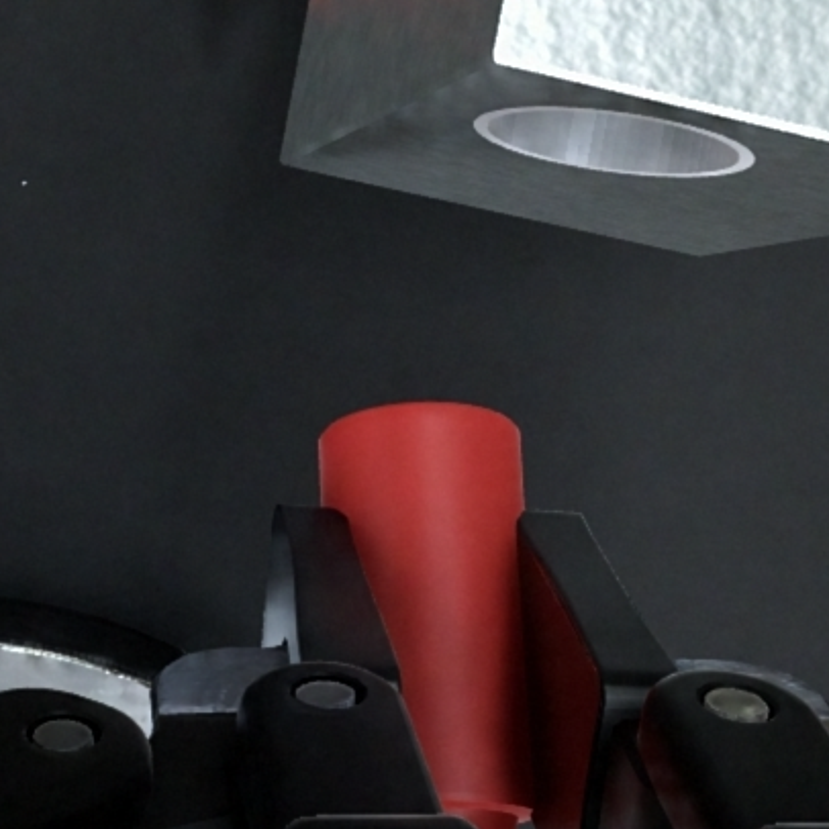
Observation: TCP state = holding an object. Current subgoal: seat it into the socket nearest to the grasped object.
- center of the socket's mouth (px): [611, 143]
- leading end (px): [418, 435]
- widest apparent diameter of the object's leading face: 200 px
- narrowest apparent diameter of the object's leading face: 66 px
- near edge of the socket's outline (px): [621, 115]
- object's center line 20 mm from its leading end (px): [427, 637]
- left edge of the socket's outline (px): [486, 126]
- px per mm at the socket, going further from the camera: 2.4
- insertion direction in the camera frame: [0.18, -0.98, 0.01]
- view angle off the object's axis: 70°
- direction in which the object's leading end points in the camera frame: [0.02, -0.94, 0.33]
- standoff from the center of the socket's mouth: 29.9 mm
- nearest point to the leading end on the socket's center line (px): [553, 457]
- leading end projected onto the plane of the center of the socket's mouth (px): [474, 132]

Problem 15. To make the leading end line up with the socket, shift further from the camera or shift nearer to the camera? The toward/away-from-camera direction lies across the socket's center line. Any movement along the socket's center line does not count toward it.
nearer

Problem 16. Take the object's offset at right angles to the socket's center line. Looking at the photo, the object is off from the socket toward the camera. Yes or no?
No

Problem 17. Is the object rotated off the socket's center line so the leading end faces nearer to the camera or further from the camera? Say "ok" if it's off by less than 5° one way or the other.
further

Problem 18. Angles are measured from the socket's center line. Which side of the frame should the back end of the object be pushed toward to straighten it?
Left

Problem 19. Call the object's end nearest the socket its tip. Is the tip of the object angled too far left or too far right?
Too far left

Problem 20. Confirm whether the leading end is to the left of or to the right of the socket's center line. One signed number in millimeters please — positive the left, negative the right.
12.7

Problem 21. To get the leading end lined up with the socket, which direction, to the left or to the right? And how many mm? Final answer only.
12.7 mm right
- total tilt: 21°
